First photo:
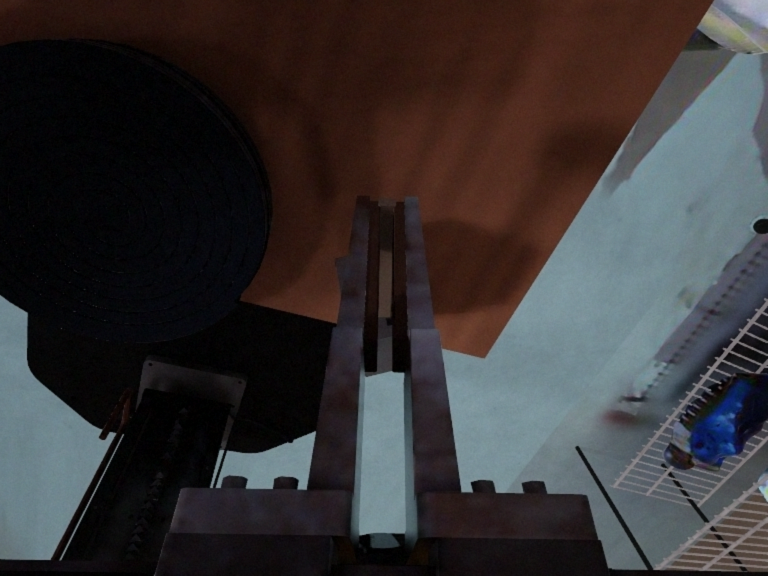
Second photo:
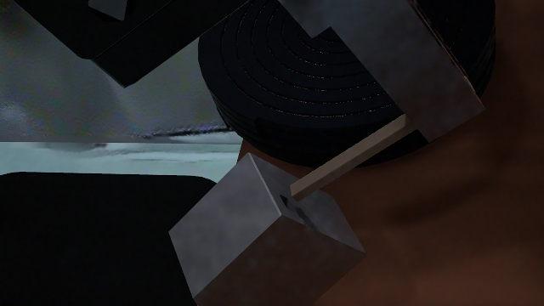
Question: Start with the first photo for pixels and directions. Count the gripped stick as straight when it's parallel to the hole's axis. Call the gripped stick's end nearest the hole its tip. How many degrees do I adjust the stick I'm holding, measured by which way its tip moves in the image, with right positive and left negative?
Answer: 10°
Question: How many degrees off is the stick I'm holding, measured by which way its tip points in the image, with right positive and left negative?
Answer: -10°
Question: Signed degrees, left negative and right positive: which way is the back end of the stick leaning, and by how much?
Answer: +10°
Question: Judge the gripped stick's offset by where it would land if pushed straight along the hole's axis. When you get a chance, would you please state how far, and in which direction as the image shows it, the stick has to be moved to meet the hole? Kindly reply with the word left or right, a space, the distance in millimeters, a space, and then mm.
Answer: right 2.7 mm
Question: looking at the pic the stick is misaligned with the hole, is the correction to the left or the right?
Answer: to the right
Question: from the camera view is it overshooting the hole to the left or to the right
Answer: to the left
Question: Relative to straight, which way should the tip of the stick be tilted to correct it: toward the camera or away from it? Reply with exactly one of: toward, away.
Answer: away
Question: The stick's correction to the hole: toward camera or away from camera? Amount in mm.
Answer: Toward camera, 2.4 mm.
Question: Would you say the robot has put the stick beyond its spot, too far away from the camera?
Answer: Yes
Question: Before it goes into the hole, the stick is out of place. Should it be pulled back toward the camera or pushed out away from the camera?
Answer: Pulled back
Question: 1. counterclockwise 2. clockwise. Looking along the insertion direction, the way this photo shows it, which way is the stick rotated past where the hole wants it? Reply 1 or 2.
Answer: 2
